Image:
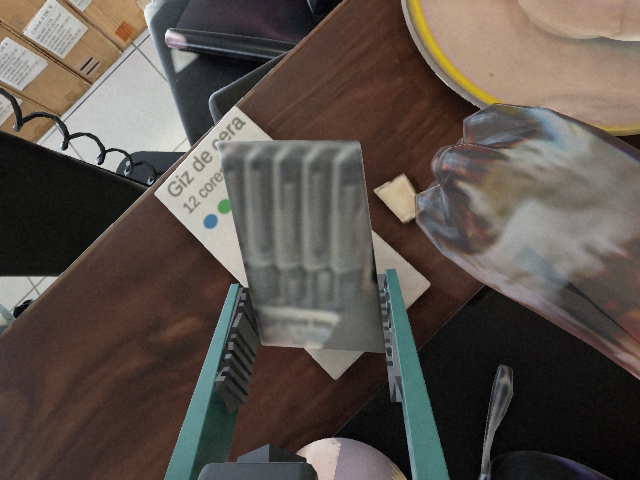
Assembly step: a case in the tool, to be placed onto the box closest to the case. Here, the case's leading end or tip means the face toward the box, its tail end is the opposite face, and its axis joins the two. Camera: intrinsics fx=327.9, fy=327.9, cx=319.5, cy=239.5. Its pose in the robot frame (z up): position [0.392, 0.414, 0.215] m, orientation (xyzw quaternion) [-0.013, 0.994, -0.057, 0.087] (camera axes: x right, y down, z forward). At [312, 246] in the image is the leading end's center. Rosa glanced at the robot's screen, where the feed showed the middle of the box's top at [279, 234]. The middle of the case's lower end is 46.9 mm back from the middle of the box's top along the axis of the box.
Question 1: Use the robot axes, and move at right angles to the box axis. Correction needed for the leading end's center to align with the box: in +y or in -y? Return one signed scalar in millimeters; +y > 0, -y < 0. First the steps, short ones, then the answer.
Move right ≈ -30.4 mm, along [-1.00, -0.04, 0.00]
Move down in the image ≈ -12.5 mm, along [-0.04, 1.00, 0.00]
y: -30.4 × -0.04 + -12.5 × 1.0 = -11.3 mm
Final answer: -11.3

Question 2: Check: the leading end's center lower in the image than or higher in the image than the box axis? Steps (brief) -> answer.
Leading end at [312, 246], box at [279, 234]
Gap along the axis ≈ 46.9 mm
Pushed straight on, it lands at [327, 253]
Its miss has a component of 20.1 px down in the image
Scale that way ≈ 1.6 px/mm
Offset = 20.1 / 1.6 = 12.6 mm
Final answer: Lower

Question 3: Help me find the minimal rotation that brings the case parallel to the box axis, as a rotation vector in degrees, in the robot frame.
[22, 3, 0]

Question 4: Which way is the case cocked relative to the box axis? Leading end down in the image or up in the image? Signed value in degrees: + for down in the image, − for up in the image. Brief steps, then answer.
Leading end at [312, 246]
10 mm back along its center line: [309, 252]
If it were straight, that would be at [308, 243]
The difference has a component of 8.7 px down in the image
At about 2.26 px/mm, that's 8.7 / 2.26 = 3.8 mm
Its tail end leans asin(3.8 / 10) = 22° that way, so its leading end points up in the image
Final answer: -22
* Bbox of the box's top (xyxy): [152, 103, 432, 387]
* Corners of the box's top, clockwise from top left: [234, 103], [432, 283], [332, 387], [152, 193]
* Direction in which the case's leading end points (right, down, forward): [0.13, -0.27, 0.95]
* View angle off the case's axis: 19 deg
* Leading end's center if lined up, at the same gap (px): [251, 221]
